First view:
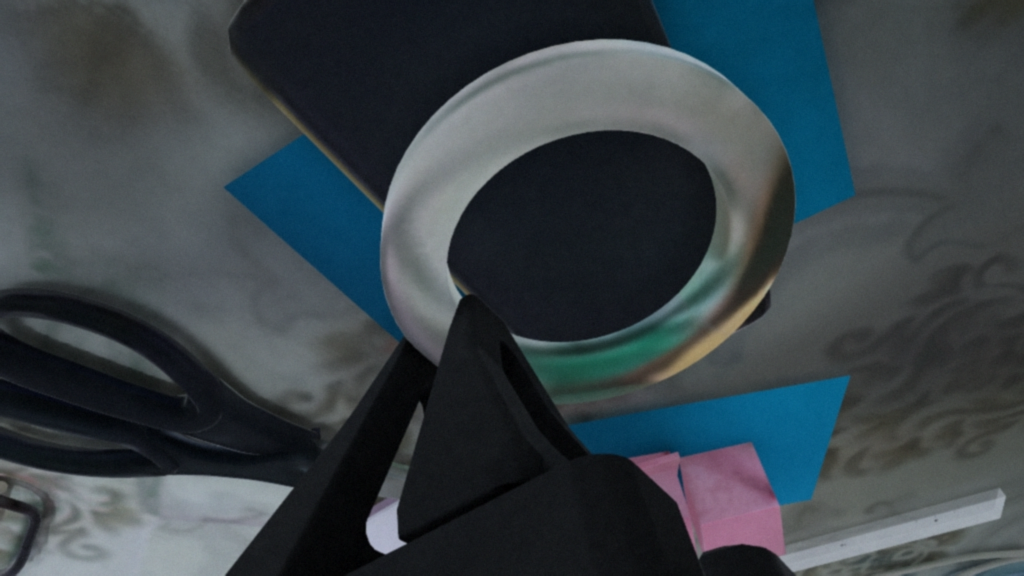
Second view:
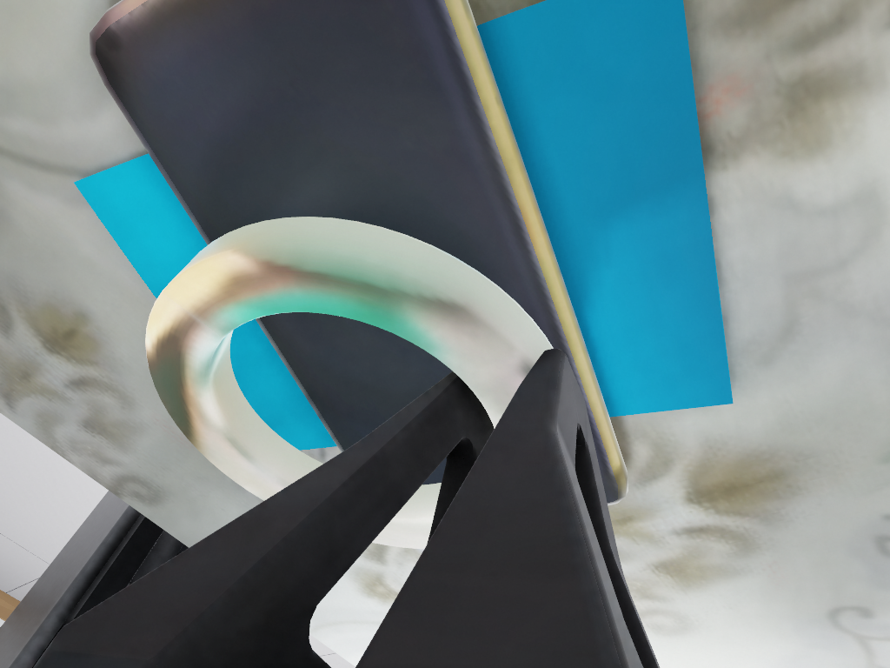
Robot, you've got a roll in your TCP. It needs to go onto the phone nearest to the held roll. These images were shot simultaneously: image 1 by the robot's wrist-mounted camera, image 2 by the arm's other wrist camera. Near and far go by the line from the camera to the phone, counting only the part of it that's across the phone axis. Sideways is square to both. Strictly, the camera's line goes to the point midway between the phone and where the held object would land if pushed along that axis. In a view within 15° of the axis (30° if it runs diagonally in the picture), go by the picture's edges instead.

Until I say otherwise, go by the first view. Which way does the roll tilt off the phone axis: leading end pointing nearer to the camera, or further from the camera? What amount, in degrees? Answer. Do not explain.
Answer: 4° further
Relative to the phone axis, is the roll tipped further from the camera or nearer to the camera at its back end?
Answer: Nearer
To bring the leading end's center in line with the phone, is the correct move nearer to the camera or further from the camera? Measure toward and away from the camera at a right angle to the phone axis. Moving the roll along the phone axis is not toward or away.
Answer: Further
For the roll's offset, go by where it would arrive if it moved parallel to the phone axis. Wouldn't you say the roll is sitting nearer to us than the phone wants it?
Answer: Yes
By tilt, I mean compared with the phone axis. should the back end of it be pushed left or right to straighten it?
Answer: left
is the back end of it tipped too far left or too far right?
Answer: right
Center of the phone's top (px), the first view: (567, 207)
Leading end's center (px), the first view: (582, 242)
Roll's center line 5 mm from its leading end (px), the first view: (586, 254)
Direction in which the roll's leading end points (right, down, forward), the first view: [-0.12, -0.62, 0.78]
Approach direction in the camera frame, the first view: [-0.10, -0.68, 0.73]
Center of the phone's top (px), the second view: (392, 313)
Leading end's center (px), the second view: (364, 398)
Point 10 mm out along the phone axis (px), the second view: (381, 337)
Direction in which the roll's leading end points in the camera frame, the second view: [0.23, -0.65, 0.72]
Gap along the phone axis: 23.8 mm
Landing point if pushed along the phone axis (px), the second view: (392, 335)
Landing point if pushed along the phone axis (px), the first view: (566, 186)
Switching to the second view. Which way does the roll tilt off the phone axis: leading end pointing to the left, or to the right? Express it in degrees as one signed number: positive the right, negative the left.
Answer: 0
